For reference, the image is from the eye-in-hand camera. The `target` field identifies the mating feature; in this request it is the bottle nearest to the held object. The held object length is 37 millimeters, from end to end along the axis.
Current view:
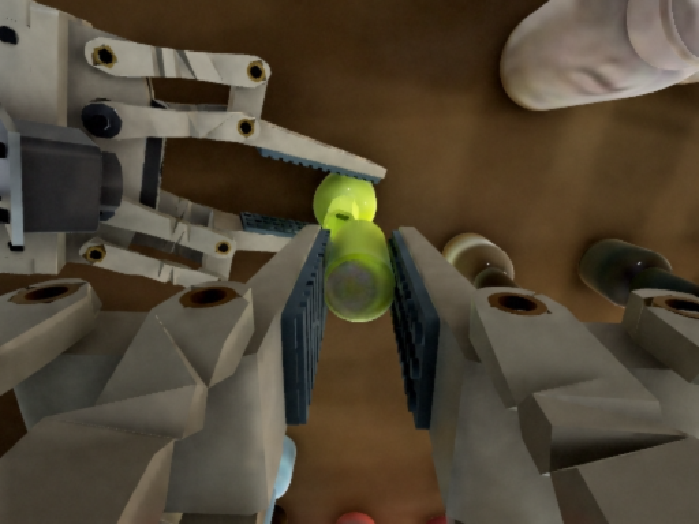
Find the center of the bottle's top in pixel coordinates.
(340, 226)

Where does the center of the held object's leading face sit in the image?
(359, 243)

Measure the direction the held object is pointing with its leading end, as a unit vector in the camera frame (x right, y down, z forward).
[0.03, -0.34, 0.94]

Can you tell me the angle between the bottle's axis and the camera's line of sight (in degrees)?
13

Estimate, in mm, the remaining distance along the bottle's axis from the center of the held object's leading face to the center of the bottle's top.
Can't tell exactly when looking along the axis: about 4 to 18 mm. A look from the side would settle it.

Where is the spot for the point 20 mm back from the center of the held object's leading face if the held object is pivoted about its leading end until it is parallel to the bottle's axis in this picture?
(360, 263)

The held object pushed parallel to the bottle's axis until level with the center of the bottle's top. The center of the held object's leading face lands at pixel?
(359, 234)

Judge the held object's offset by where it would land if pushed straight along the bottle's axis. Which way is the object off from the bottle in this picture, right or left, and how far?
Right, 7.0 mm

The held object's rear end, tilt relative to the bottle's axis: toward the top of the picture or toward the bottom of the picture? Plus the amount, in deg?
1 degree down

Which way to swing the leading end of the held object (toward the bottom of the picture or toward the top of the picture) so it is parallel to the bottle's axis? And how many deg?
1 degree down

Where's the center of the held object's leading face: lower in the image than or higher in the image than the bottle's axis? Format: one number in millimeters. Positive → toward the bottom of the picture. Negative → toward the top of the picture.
2.6
